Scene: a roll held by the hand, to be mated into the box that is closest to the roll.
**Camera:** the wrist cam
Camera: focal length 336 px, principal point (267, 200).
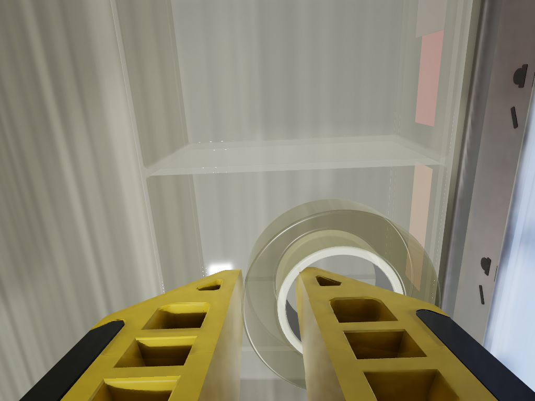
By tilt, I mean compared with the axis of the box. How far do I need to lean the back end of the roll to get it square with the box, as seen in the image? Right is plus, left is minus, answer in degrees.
-4°
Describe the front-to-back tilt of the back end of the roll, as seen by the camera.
Leaning toward the camera
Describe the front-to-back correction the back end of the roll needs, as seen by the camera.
Leaning away from the camera
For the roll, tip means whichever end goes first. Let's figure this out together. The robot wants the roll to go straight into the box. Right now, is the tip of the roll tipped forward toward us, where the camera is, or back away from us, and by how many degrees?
Back away from us, 8 degrees.
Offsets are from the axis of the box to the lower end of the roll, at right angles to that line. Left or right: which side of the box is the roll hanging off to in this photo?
right
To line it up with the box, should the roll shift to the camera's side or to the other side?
the camera's side
